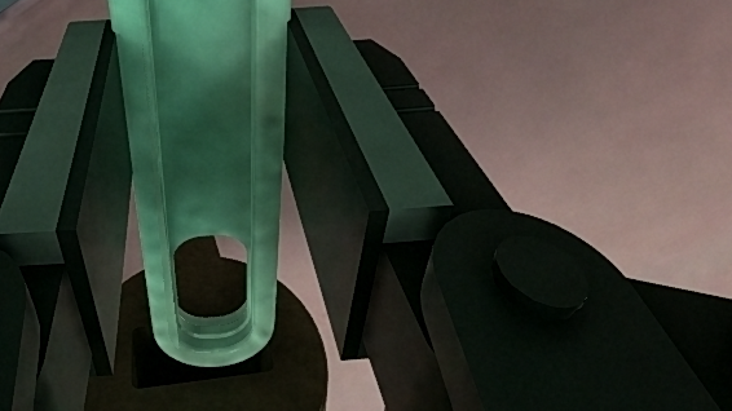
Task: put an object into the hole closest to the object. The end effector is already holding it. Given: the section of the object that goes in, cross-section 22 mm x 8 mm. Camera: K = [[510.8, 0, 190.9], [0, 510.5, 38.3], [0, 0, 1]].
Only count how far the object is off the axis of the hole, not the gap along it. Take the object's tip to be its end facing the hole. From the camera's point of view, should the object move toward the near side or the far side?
Toward the far side.

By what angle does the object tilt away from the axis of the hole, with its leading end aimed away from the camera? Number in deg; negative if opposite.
1

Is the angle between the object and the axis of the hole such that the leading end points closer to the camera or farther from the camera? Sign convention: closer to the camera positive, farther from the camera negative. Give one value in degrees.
-1

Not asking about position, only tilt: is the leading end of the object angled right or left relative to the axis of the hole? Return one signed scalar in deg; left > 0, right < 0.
0

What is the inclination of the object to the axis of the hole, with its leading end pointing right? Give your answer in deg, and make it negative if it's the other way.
0

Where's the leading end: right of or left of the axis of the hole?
Right

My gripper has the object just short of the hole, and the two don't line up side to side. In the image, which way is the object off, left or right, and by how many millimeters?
Right, 2.7 mm

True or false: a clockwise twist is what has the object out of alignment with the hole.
True

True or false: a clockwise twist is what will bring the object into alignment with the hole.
False
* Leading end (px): (214, 349)
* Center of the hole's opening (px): (200, 348)
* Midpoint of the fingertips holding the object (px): (205, 96)
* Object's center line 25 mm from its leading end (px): (209, 247)
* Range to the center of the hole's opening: 11.5 cm
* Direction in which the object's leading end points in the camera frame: [0.05, 0.92, 0.39]
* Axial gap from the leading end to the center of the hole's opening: 2.5 mm
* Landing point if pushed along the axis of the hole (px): (214, 358)
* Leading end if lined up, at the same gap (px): (199, 339)
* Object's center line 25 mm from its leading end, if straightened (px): (210, 244)
